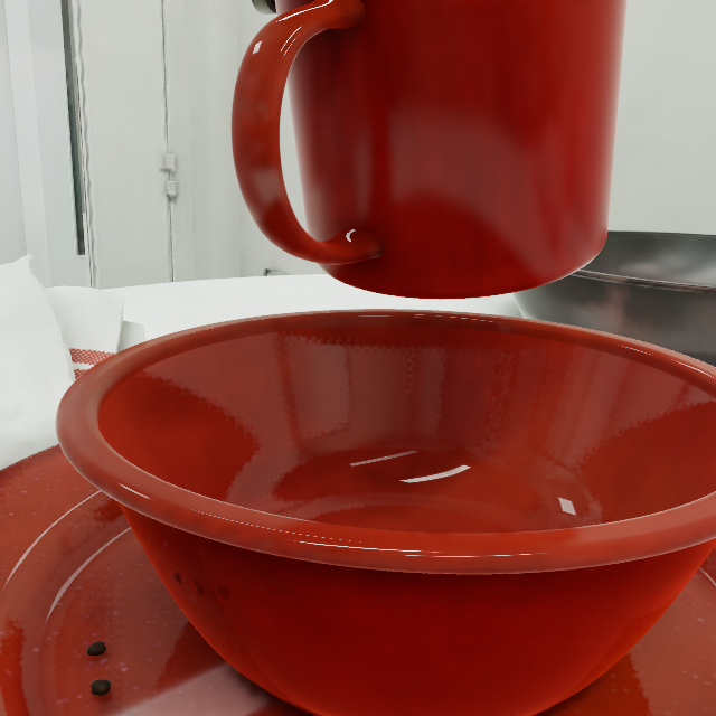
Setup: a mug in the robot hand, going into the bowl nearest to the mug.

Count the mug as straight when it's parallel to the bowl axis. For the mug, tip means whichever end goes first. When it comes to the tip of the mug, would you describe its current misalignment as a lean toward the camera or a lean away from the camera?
Away
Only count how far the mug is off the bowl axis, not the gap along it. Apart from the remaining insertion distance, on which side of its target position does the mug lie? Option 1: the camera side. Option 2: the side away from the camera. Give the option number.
2
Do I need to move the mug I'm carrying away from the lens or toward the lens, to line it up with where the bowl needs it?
I need to move it toward the lens.
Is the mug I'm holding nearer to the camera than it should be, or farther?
It's farther than it should be.
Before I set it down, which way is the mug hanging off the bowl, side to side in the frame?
Right
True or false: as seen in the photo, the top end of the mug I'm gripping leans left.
True
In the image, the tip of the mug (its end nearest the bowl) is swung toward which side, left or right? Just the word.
right
